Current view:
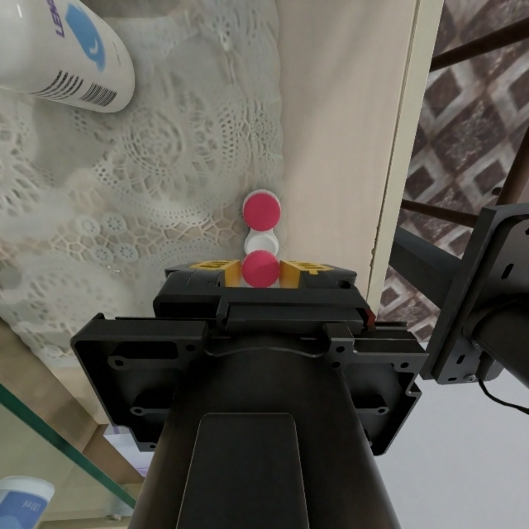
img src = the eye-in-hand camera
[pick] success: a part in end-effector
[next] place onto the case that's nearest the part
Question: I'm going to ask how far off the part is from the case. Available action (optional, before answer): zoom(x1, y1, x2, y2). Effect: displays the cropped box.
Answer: zoom(210, 210, 310, 310)
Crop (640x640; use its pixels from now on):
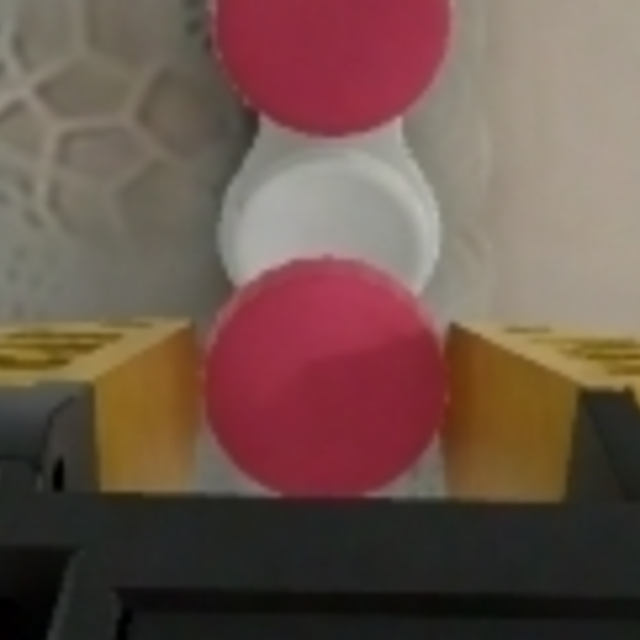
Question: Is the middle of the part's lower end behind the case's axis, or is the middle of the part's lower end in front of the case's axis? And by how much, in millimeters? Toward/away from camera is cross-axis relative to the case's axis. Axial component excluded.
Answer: 5.0 mm behind
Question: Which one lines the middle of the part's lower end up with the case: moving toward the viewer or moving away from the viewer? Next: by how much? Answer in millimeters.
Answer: 5.0 mm toward
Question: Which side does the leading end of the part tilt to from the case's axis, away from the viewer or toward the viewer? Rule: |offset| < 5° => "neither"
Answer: away
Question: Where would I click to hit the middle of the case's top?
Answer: (330, 254)
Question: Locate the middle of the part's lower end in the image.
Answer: (324, 370)
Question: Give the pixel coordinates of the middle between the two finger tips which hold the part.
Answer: (324, 380)
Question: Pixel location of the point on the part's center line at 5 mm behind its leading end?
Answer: (325, 385)
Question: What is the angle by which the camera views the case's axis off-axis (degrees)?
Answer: 24
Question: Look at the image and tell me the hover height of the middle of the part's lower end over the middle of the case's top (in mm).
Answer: 22.1
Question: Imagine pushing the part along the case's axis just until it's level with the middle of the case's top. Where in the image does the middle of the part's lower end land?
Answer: (323, 288)
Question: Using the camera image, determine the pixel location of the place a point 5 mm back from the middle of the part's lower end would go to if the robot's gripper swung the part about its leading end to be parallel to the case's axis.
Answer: (324, 391)
